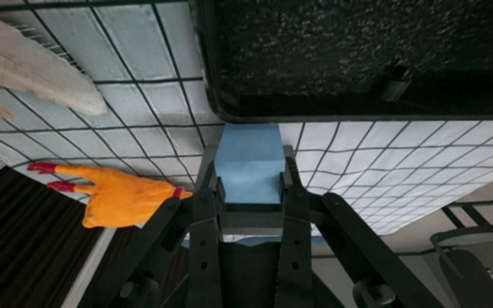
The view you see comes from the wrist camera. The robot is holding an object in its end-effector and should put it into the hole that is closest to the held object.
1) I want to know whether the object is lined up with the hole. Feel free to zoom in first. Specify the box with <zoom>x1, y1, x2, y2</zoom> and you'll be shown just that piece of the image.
<zoom>200, 130, 310, 240</zoom>
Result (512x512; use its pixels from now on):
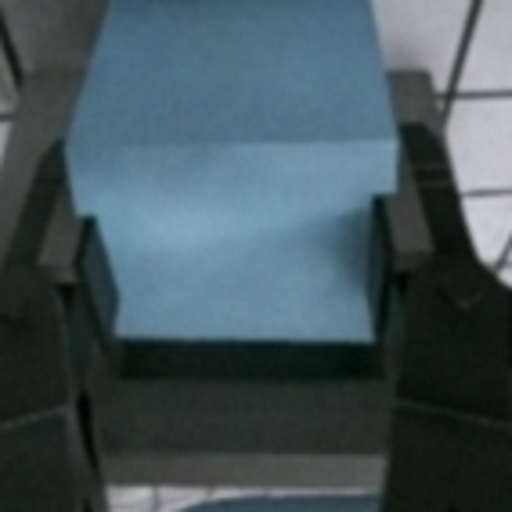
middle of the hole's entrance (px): (246, 256)
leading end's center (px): (244, 230)
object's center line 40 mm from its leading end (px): (236, 76)
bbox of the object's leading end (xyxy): [99, 144, 386, 343]
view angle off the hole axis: 30°
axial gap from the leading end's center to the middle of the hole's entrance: 6 mm
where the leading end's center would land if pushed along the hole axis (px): (244, 245)
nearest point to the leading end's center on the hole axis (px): (246, 241)
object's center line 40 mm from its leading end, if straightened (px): (245, 98)

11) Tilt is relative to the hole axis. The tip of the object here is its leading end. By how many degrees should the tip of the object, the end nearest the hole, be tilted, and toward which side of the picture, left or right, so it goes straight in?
2° to the left

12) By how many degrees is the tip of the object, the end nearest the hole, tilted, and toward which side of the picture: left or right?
2° to the right

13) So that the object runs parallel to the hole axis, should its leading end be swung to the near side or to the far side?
far side

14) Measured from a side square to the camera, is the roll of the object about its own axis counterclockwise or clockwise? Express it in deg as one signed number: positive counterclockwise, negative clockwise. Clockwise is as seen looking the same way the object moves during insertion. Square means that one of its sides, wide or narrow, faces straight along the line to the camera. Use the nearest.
-4

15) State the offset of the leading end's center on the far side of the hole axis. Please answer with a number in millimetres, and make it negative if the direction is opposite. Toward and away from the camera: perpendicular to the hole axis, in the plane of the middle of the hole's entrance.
3

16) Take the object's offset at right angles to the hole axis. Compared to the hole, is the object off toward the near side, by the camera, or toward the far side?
Toward the far side, 3 mm.

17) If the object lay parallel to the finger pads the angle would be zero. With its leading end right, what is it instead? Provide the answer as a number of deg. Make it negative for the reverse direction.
-1
